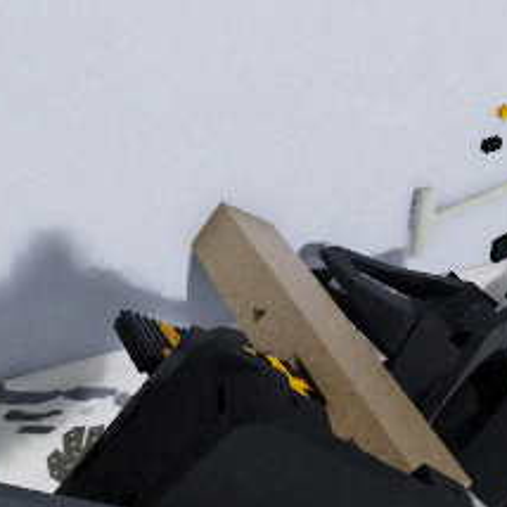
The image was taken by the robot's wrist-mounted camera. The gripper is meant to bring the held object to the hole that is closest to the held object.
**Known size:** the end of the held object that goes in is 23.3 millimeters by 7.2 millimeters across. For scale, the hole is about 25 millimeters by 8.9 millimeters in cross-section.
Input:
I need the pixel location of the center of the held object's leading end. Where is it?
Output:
(299, 387)

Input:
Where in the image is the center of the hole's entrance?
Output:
(304, 386)

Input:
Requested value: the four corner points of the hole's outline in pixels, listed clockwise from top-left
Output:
(296, 355), (328, 402), (313, 419), (282, 371)

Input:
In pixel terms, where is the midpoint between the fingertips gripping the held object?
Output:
(200, 345)

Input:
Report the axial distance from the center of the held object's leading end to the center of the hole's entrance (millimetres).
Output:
3

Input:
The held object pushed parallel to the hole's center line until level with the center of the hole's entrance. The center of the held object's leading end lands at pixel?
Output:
(304, 388)

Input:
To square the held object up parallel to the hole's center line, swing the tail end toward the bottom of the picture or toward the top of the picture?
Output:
Down

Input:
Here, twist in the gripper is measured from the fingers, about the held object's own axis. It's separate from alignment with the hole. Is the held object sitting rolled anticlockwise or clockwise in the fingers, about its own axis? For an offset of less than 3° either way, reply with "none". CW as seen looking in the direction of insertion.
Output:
Anticlockwise

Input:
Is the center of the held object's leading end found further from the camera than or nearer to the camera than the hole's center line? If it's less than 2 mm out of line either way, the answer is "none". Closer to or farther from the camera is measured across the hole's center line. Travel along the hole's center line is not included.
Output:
none

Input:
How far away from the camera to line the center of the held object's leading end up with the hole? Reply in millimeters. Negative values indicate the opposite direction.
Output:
0

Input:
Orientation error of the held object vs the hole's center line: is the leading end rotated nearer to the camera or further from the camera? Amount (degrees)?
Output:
1° further
